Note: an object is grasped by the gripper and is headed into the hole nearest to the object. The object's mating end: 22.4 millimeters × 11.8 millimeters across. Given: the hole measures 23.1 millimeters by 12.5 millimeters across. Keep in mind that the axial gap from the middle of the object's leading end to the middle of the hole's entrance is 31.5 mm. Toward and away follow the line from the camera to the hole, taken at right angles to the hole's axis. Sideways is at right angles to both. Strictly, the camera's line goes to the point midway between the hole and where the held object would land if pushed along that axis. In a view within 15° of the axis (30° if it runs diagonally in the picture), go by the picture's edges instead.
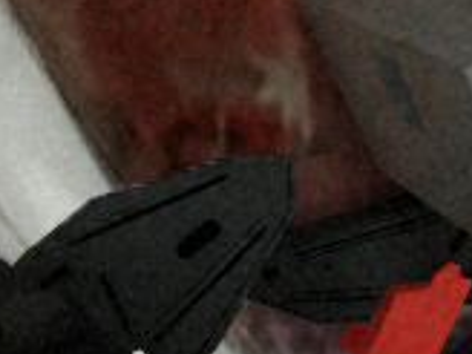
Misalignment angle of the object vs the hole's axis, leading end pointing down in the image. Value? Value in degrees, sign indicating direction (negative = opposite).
-7
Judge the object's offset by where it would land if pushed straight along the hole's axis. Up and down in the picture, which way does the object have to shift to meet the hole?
Down
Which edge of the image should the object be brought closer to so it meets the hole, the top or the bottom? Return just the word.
bottom
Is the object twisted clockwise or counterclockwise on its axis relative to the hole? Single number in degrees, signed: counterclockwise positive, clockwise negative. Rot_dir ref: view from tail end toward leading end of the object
+21
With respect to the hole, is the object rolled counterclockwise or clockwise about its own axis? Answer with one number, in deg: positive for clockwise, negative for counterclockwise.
-21
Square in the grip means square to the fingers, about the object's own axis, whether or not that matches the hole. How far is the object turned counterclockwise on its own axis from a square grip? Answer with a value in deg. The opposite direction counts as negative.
+20
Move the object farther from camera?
No
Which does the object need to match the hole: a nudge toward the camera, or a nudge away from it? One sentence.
It needs a nudge toward the camera.
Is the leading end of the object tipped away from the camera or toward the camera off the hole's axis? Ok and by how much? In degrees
Away, 8 degrees
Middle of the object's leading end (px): [286, 160]
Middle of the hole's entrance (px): [398, 91]
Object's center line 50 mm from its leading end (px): [126, 298]
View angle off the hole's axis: 72 degrees
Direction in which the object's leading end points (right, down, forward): [0.71, -0.57, 0.42]
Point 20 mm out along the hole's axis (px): [332, 137]
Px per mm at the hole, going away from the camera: 1.3
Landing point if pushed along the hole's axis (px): [389, 88]
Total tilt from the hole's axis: 10 degrees
